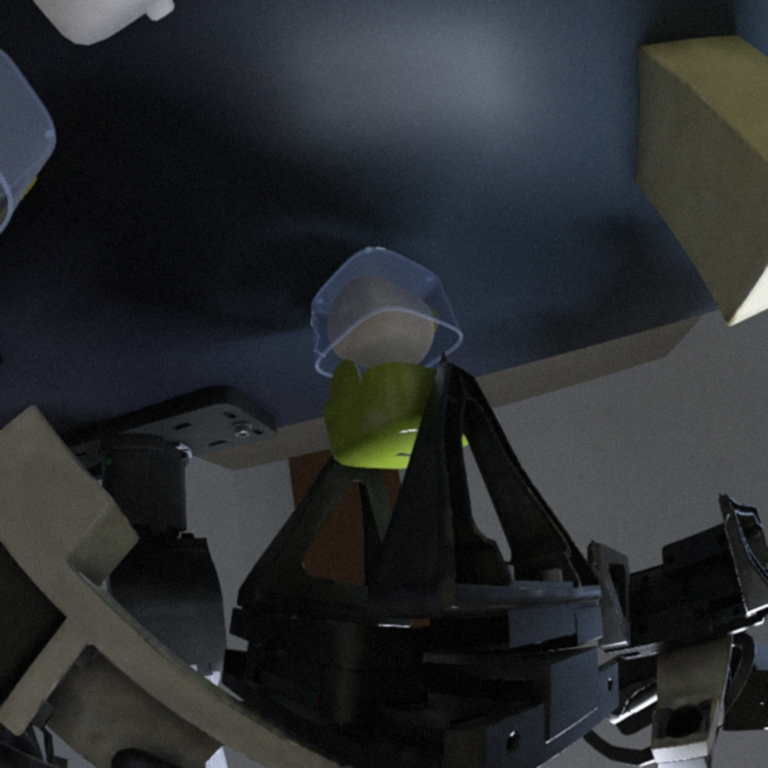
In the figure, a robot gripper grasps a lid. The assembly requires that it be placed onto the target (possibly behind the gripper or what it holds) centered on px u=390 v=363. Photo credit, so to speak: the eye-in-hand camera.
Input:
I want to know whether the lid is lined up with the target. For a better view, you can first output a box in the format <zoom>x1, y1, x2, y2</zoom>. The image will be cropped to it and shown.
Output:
<zoom>310, 310, 470, 470</zoom>
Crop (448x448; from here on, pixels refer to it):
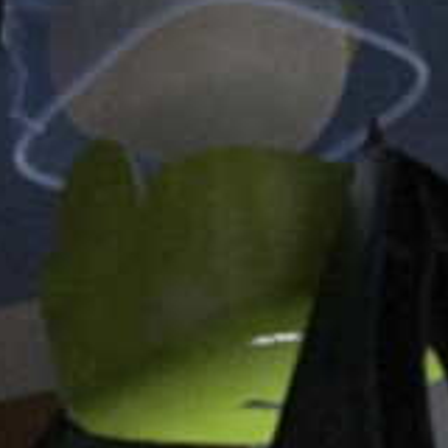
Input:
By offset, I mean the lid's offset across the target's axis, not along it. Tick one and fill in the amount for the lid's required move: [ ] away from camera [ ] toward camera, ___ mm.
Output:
Toward camera, 4 mm
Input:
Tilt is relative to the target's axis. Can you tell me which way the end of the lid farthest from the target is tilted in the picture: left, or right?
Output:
Left
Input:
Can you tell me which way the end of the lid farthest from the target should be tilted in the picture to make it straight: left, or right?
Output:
Right
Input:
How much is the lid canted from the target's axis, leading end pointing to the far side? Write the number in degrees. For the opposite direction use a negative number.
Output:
2
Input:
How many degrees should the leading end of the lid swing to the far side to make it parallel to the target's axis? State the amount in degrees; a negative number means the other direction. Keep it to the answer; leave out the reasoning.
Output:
-2
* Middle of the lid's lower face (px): [230, 181]
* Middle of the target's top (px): [224, 149]
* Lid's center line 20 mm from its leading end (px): [258, 323]
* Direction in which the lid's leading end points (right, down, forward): [-0.16, -0.88, 0.44]
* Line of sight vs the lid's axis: 62°
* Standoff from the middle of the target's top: 3 mm
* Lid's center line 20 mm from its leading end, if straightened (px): [263, 323]
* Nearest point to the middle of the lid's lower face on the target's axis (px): [228, 168]
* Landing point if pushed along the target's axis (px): [226, 162]
